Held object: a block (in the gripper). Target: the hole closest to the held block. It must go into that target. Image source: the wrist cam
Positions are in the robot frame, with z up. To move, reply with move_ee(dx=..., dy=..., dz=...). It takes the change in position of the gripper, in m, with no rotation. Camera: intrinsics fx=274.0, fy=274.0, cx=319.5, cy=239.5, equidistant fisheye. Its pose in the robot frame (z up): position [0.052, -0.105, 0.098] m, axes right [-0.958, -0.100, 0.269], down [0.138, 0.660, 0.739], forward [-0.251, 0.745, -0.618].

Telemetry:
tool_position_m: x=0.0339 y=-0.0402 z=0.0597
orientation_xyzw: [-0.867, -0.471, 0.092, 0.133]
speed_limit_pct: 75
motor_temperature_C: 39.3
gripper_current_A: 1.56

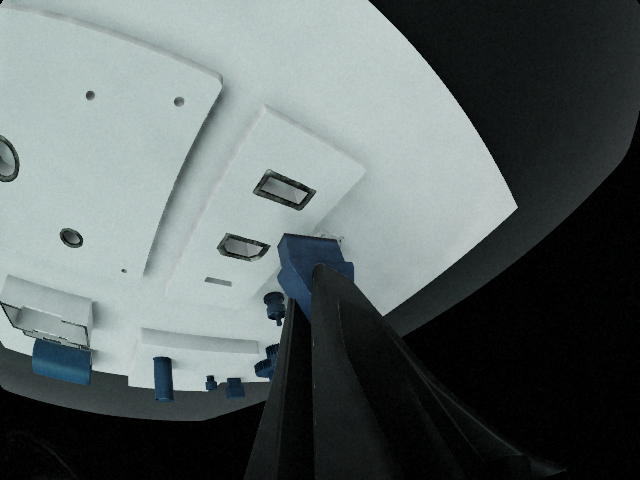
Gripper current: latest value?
1.56 A
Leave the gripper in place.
move_ee(dx=0.0000, dy=0.0000, dz=0.0000)
